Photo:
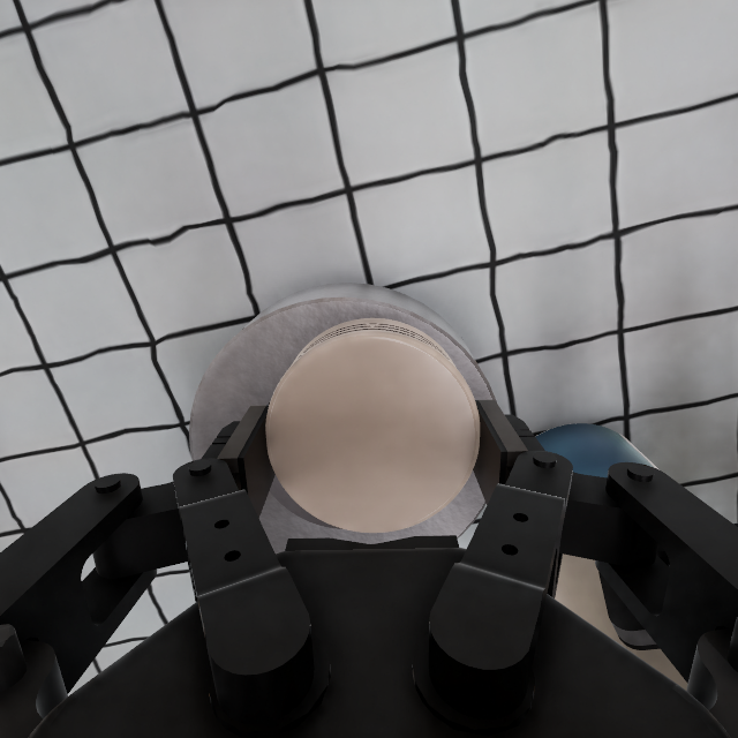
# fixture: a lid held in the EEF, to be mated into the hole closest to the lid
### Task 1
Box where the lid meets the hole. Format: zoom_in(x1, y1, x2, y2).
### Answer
zoom_in(140, 200, 570, 630)
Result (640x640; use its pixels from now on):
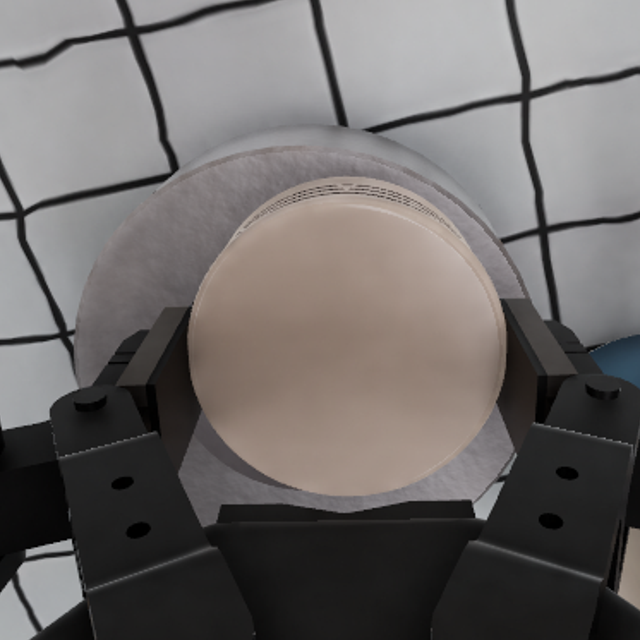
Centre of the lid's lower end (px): (347, 311)
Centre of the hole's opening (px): (305, 377)
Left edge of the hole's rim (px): (170, 364)
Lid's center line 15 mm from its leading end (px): (347, 335)
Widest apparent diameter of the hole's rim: 271 px
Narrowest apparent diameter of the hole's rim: 239 px
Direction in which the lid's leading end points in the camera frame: [0.01, -0.25, 0.97]
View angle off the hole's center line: 29°
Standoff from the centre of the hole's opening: 5.4 mm
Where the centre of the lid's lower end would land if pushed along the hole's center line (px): (347, 302)
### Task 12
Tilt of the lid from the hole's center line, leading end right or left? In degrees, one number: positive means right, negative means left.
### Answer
0
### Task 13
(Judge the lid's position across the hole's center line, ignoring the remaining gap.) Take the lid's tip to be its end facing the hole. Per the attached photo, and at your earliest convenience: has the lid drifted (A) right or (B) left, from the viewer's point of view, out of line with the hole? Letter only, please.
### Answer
A
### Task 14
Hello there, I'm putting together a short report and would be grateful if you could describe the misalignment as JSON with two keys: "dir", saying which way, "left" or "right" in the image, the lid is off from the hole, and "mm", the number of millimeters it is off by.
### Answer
{"dir": "right", "mm": 8.4}
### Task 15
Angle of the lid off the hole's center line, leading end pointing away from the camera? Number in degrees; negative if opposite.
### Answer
5
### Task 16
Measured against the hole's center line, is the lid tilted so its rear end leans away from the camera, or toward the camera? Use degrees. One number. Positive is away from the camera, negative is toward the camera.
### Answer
-5
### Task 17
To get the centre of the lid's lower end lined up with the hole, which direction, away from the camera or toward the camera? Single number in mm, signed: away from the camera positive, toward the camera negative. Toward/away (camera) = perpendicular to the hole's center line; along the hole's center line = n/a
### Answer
21.2
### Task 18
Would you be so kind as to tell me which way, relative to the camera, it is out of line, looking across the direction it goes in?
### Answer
Toward the camera
